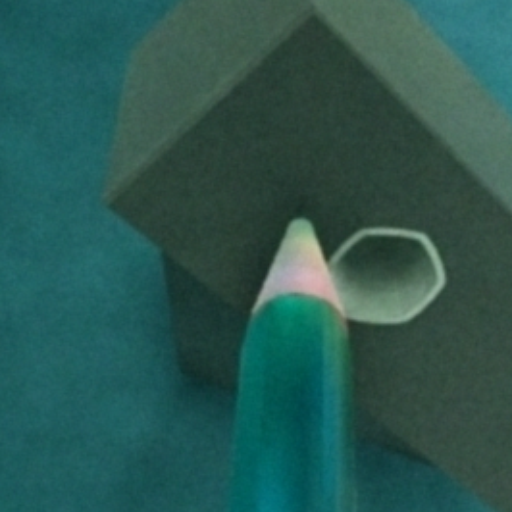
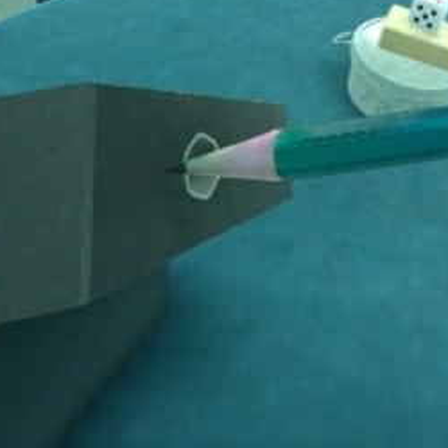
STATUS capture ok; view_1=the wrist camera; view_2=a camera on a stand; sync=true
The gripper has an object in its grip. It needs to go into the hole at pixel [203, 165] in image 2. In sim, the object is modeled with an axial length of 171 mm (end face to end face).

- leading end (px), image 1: (301, 206)
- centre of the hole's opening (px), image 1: (384, 277)
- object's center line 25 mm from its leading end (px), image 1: (294, 431)
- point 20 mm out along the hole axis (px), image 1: (411, 442)
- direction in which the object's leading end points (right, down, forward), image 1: [0.04, -0.68, 0.74]
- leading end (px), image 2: (167, 170)
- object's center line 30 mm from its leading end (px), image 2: (388, 140)
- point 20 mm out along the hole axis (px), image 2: (329, 141)
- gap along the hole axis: 1.2 mm
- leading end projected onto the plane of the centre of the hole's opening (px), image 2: (158, 171)
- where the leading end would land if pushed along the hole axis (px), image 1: (300, 199)

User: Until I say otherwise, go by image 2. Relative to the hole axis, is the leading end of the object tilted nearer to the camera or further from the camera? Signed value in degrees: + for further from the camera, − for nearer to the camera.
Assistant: +1

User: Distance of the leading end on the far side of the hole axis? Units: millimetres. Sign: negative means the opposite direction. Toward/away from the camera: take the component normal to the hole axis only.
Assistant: -10.7

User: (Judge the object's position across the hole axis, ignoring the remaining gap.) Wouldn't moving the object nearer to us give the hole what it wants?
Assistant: No

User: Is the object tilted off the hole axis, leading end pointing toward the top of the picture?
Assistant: yes

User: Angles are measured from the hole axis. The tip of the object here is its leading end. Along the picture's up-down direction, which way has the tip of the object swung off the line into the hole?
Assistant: Upward

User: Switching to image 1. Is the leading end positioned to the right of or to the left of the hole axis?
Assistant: left

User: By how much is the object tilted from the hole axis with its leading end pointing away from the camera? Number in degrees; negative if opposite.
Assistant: -1

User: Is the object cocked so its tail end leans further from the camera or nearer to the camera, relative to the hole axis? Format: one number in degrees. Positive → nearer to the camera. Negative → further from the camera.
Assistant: -1

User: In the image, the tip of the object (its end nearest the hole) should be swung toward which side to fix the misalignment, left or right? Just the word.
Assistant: left

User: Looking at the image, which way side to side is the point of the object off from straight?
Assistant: Right
